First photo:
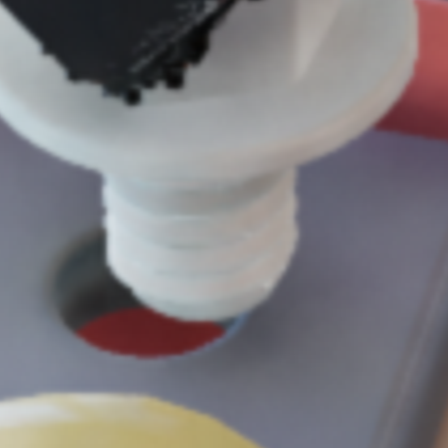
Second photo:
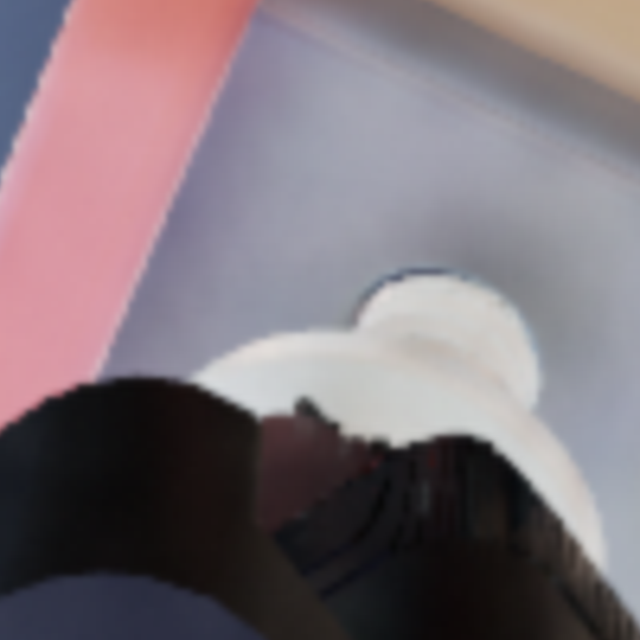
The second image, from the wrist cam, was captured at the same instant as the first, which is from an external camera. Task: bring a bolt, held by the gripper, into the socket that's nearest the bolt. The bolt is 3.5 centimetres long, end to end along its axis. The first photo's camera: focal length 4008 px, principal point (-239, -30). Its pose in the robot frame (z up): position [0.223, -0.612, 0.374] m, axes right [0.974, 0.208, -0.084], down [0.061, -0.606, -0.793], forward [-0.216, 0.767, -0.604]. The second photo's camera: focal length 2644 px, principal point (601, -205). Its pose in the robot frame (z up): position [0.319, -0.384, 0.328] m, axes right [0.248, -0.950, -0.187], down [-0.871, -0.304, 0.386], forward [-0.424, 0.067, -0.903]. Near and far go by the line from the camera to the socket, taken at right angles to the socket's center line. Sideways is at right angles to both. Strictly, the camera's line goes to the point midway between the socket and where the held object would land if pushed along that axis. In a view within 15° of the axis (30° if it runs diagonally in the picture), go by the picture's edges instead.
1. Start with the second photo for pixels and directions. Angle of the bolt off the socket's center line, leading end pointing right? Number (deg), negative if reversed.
+1

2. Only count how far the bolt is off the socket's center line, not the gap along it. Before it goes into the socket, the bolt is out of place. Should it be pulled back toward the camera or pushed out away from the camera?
Pushed out
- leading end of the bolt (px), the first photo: (203, 267)
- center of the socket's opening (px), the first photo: (149, 289)
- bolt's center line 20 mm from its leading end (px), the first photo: (196, 73)
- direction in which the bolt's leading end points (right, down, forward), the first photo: [0.09, 0.80, 0.59]
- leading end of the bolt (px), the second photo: (449, 338)
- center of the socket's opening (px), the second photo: (437, 353)
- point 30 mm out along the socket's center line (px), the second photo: (334, 597)
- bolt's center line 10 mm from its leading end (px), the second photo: (415, 414)
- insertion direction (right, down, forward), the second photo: [0.19, -0.39, 0.90]
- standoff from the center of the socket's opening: 3.6 mm
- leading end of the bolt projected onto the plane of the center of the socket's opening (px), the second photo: (459, 313)
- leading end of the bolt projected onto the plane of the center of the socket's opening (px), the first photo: (204, 300)

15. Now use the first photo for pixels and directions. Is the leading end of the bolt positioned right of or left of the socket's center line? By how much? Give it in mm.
right, 4.4 mm
